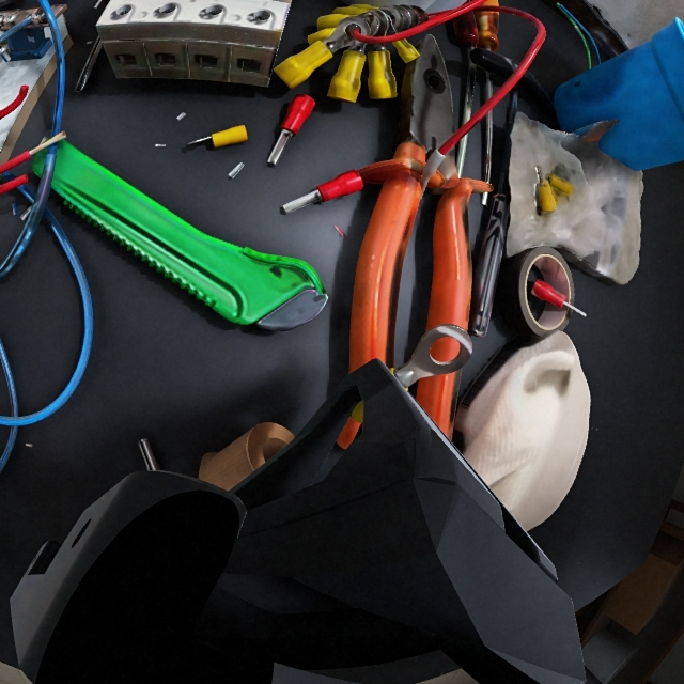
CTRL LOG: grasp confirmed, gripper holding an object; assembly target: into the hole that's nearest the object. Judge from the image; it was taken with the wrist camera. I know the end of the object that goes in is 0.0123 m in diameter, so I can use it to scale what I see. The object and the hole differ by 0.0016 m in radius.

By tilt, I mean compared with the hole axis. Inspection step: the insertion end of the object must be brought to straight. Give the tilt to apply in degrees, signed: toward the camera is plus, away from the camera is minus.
-3°
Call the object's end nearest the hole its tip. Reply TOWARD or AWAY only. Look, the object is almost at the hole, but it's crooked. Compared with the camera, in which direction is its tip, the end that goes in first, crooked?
TOWARD
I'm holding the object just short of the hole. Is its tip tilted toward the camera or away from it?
Toward the camera.
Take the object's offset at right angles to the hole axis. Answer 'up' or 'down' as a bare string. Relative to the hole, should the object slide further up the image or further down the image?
down
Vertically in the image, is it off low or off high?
High
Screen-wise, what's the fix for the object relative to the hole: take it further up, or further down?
Take it further down on the screen.
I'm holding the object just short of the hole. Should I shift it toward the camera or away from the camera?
I should shift it toward the camera.
